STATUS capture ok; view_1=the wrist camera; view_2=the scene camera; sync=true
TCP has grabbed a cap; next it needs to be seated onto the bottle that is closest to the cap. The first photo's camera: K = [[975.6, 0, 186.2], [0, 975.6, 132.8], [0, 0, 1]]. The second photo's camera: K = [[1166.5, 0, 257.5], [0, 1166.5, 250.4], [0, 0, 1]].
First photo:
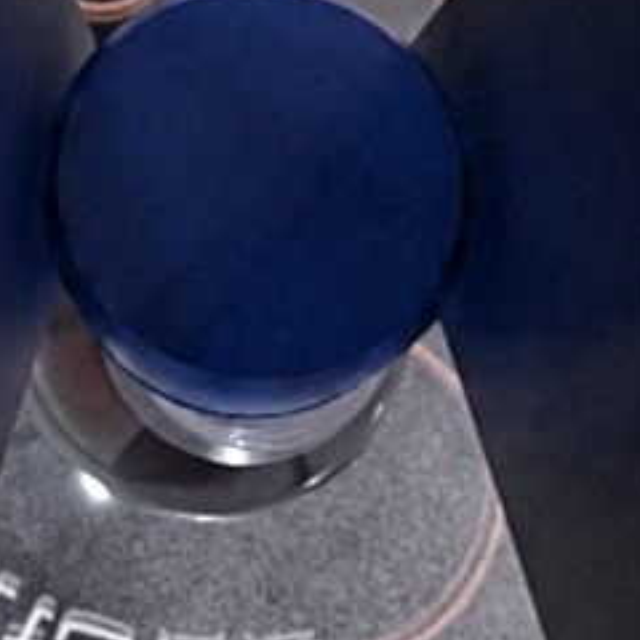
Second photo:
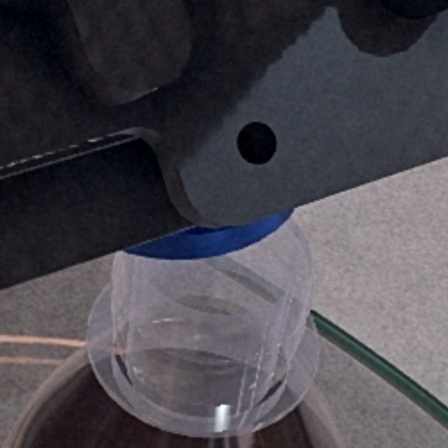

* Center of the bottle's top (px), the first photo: (268, 306)
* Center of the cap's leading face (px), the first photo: (245, 231)
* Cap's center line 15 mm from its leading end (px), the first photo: (255, 187)
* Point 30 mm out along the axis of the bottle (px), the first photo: (336, 301)
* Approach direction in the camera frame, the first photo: [-0.06, 0.18, 0.98]
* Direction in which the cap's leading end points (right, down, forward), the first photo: [0.01, 0.31, 0.95]
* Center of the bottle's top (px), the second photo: (218, 252)
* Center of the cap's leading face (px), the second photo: (182, 178)
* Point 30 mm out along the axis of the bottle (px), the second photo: (249, 68)
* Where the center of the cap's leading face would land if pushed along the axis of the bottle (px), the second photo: (175, 227)
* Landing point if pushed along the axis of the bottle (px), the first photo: (234, 239)
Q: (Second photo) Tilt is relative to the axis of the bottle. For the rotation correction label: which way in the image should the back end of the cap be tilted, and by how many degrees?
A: Right, 8°
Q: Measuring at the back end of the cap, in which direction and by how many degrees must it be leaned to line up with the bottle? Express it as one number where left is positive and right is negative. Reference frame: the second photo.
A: -8°
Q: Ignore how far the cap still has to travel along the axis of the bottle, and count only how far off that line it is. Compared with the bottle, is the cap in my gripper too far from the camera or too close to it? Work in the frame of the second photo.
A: It's too far from the camera.
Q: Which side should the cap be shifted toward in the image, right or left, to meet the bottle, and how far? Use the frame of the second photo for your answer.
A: Right, 6.1 mm
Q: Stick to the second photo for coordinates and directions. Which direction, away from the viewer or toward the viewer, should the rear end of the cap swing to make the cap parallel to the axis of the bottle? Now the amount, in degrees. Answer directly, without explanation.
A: Toward, 4 degrees
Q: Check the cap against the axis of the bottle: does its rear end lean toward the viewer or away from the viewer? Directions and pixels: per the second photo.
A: Away
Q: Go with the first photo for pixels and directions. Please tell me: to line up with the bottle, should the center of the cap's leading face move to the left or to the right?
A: Right
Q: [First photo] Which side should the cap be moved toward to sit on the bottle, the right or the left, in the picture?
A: right
